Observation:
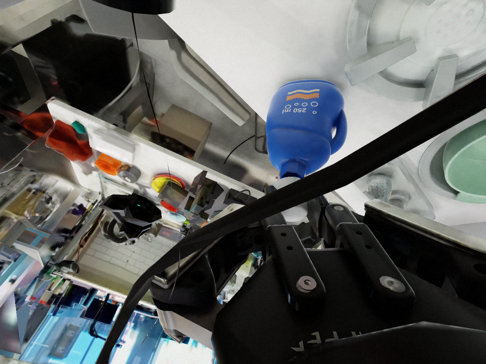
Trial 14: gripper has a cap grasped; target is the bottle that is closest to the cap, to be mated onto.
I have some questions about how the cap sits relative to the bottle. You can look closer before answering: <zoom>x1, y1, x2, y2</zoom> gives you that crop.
<zoom>240, 130, 340, 230</zoom>
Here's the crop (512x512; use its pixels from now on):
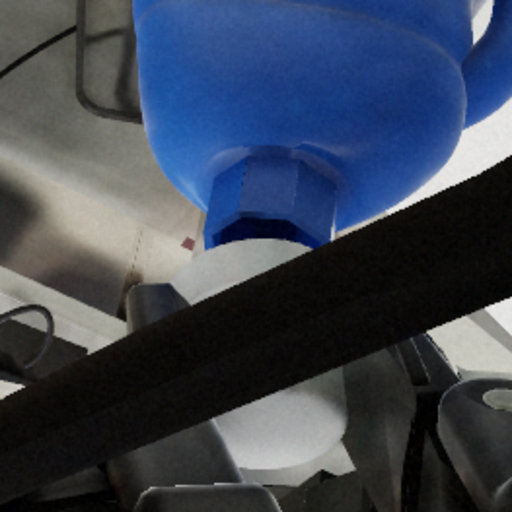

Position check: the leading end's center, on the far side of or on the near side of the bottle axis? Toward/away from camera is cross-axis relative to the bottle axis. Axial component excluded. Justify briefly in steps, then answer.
Leading end at [252, 294], bottle at [266, 252]
Gap along the axis ≈ 11.2 mm
Pushed straight on, it lands at [262, 235]
Its miss has a component of 16.8 px to the near side
Scale that way ≈ 4.2 px/mm
Offset = 16.8 / 4.2 = 4.0 mm
Answer: Near side

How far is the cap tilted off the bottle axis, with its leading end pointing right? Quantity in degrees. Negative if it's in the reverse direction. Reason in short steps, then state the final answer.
Leading end at [252, 294]
20 mm back along its center line: [272, 411]
If it were straight, that would be at [233, 413]
The difference has a component of 37.8 px right
At about 7.73 px/mm, that's 37.8 / 7.73 = 4.9 mm
Its tail end leans asin(4.9 / 20) = 14° that way, so its leading end points left
Answer: -14

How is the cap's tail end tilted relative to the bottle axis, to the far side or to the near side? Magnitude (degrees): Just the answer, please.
4° to the near side
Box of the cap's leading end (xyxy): [165, 235, 341, 347]
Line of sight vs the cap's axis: 51°
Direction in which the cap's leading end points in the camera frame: [0.00, -0.76, 0.65]
